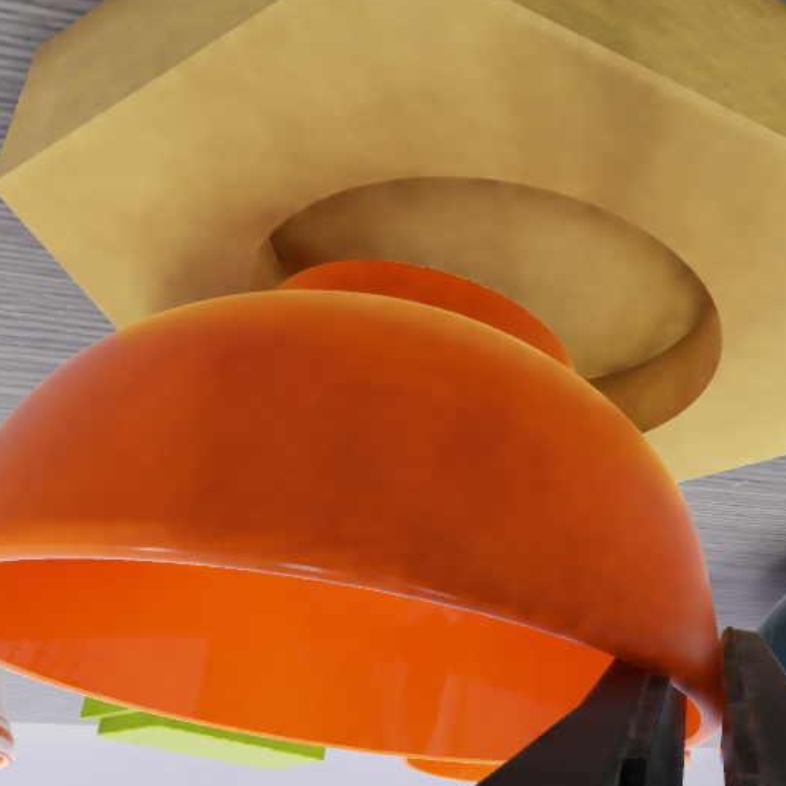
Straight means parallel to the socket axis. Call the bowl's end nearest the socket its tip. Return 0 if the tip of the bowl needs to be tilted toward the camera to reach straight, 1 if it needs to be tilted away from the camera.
1
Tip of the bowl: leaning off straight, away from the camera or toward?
Toward
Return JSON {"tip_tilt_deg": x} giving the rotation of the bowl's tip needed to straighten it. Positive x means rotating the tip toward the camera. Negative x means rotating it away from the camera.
{"tip_tilt_deg": -2}
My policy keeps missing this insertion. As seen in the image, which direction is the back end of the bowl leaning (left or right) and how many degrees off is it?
Left, 5 degrees
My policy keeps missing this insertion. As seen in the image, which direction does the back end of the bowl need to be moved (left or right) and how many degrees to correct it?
Right, 5 degrees
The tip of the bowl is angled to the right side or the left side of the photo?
It is angled to the right side.
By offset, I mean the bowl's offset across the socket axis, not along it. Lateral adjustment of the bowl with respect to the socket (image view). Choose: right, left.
Right
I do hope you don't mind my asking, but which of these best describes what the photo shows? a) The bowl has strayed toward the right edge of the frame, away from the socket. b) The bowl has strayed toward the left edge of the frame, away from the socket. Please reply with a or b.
b
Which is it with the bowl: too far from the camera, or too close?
Too close to the camera, 1.2 mm.
